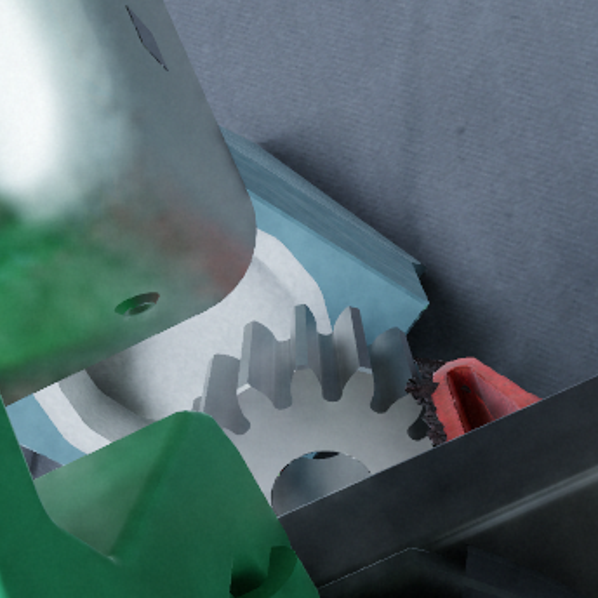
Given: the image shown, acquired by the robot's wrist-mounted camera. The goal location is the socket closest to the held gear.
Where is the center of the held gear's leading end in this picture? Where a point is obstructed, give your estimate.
[319, 419]
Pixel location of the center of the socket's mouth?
[182, 353]
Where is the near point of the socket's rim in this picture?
[182, 232]
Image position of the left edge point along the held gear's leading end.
[192, 415]
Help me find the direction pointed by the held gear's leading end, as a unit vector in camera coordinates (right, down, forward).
[-0.10, -0.38, 0.92]
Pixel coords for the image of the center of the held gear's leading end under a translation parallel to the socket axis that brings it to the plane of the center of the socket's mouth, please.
[313, 371]
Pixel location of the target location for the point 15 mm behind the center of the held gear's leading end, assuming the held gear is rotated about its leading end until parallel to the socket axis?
[324, 464]
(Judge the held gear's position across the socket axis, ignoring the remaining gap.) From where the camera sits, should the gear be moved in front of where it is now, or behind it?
in front
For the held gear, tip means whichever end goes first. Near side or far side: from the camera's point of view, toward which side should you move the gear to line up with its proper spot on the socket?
Near side
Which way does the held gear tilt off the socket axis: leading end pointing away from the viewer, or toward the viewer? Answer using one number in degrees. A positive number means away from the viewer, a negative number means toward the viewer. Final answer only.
1
